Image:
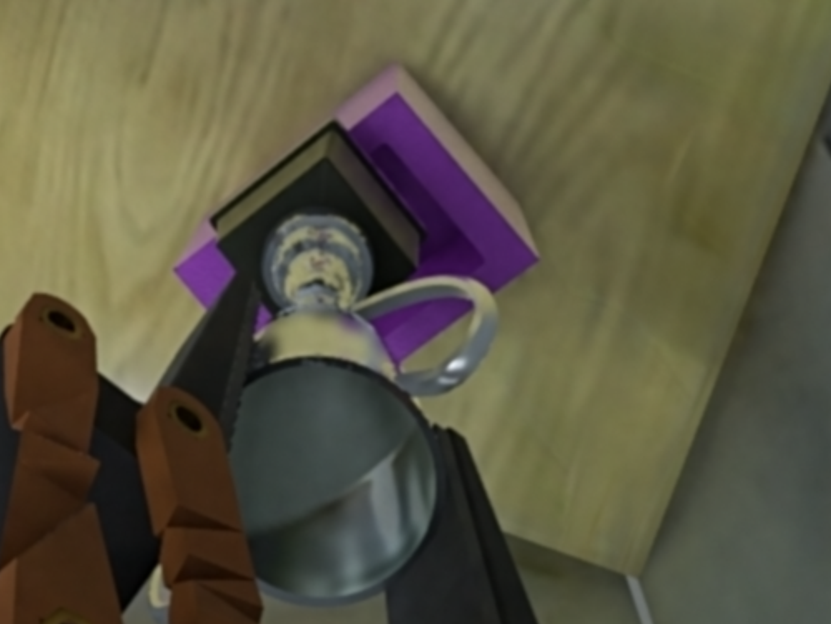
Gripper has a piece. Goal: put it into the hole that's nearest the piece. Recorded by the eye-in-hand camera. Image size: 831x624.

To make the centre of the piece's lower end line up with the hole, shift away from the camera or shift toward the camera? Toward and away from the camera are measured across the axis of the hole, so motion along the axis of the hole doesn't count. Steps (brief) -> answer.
Leading end at [318, 221], hole at [370, 251]
Gap along the axis ≈ 16.7 mm
Pushed straight in, it lands at [322, 202]
Its miss has a component of 39.6 px toward the camera
Scale that way ≈ 2.83 px/mm
Offset = 39.6 / 2.83 = 14.0 mm
Answer: Away
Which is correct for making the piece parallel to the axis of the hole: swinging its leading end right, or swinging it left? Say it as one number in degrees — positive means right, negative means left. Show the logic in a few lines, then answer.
Leading end at [318, 221]
50 mm back along its center line: [314, 277]
If it were straight, that would be at [301, 292]
The difference has a component of 11.2 px right
At about 3.81 px/mm, that's 11.2 / 3.81 = 2.9 mm
Its rear end leans asin(2.9 / 50) = 3° that way, so its leading end points left
Answer: 3
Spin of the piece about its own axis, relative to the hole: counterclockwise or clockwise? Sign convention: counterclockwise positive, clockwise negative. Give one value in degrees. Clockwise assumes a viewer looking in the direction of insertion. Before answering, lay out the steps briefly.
Across its leading end, its midline runs from [255, 270] to [380, 171]
Matched to the hole, that would run from [256, 271] to [379, 170]
So it's rolled about 1° clockwise
Answer: -1
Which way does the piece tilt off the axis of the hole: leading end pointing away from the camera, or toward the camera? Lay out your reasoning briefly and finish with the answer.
If it were straight, the piece would be seen about 22° from end-on
It's seen about 17° from end-on
Its rear end leans 22 - 17 = 5° toward the camera, so its leading end points away from the camera
Answer: Away
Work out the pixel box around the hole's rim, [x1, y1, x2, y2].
[257, 140, 487, 358]
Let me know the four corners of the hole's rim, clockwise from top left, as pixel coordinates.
[257, 241], [385, 140], [487, 261], [356, 358]
